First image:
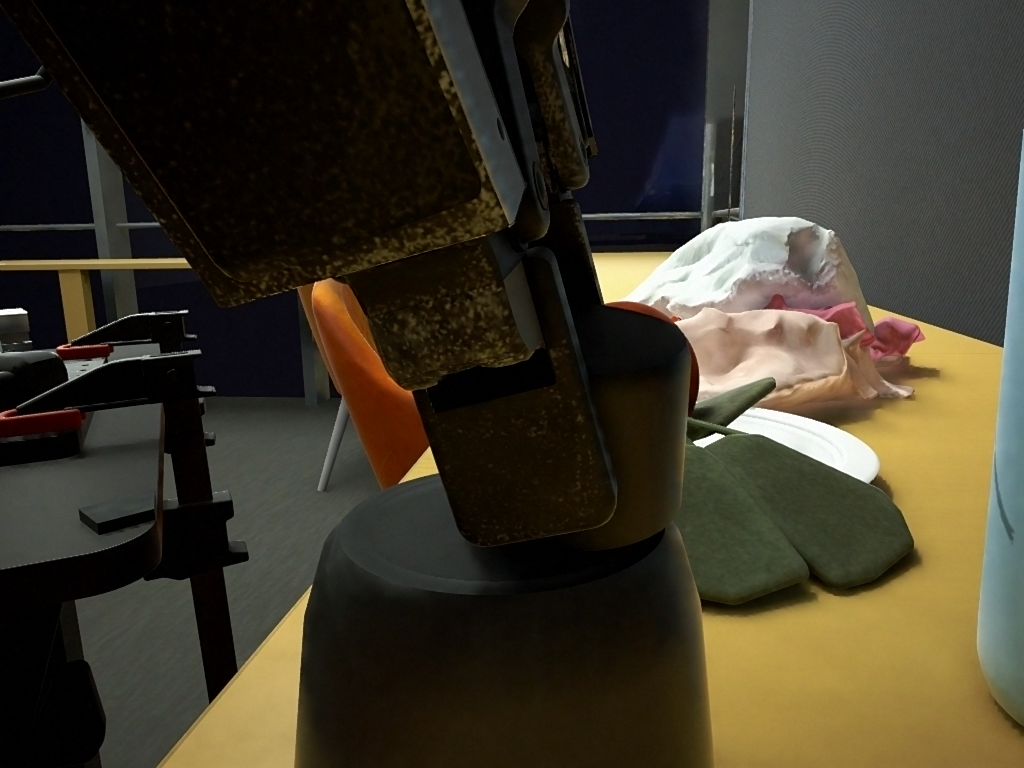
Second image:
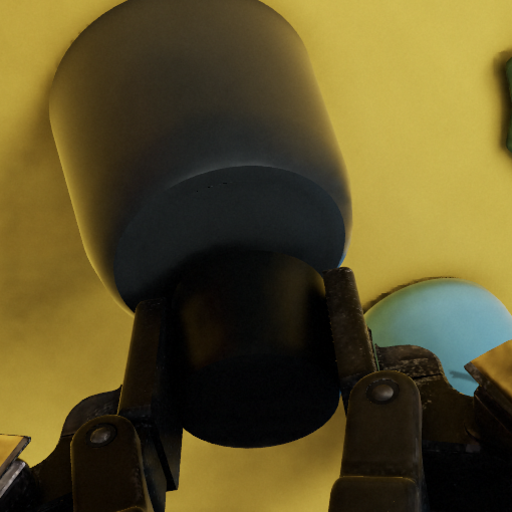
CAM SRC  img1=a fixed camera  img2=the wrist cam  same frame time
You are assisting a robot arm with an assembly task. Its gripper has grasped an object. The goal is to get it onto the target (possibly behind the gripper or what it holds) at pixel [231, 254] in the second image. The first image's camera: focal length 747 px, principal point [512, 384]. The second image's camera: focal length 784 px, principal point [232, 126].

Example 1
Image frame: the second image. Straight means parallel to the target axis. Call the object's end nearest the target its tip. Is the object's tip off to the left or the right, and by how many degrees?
The right, 9°
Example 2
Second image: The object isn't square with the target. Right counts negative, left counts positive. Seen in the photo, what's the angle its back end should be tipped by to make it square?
-9°
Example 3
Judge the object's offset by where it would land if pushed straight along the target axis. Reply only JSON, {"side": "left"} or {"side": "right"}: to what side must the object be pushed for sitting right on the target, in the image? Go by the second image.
{"side": "left"}
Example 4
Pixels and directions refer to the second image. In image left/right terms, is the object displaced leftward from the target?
No
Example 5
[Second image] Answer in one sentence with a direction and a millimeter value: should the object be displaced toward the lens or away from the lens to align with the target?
It should be displaced 11.2 mm toward the lens.
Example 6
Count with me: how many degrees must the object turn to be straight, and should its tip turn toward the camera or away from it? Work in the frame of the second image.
3 degrees, away from the camera.
